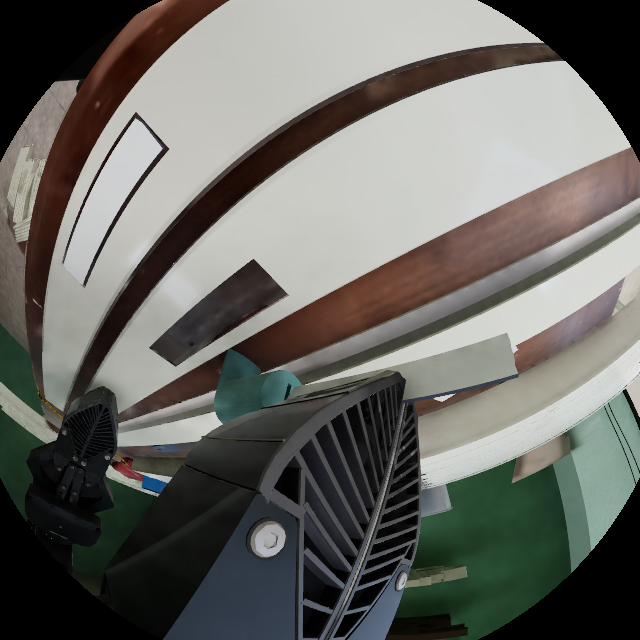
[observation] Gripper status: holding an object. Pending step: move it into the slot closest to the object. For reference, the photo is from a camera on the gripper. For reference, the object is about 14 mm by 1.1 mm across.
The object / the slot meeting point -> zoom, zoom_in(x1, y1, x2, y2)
zoom_in(240, 350, 340, 450)
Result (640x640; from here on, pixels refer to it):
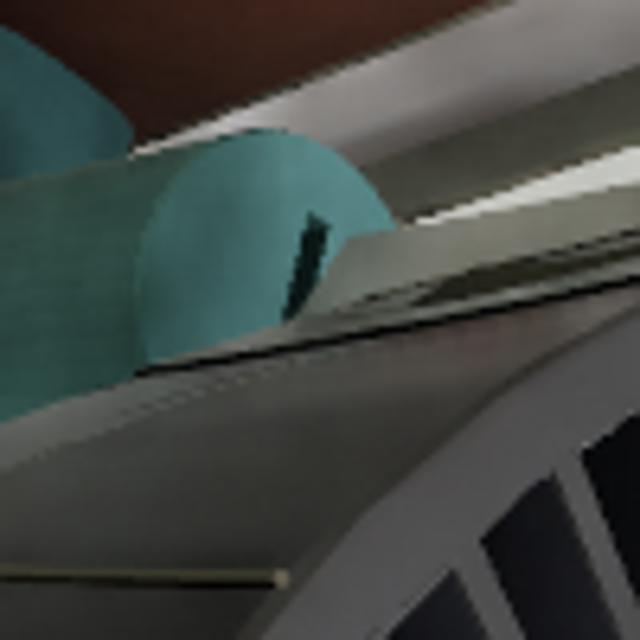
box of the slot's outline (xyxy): [256, 210, 330, 439]
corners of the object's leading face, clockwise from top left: (348, 237), (358, 249), (240, 418), (228, 406)
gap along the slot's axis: 5.1 mm
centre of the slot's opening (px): (294, 323)
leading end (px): (296, 325)
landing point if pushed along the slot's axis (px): (237, 331)

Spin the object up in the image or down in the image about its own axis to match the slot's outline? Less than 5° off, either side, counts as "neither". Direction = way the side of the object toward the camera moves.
down

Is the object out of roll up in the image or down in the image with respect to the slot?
up

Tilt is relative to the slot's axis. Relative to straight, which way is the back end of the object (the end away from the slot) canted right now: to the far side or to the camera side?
Camera side

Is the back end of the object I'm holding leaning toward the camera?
Yes.

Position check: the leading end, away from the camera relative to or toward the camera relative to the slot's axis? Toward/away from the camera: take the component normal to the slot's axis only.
toward

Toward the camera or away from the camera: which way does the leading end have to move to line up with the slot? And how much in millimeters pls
away, 5.0 mm
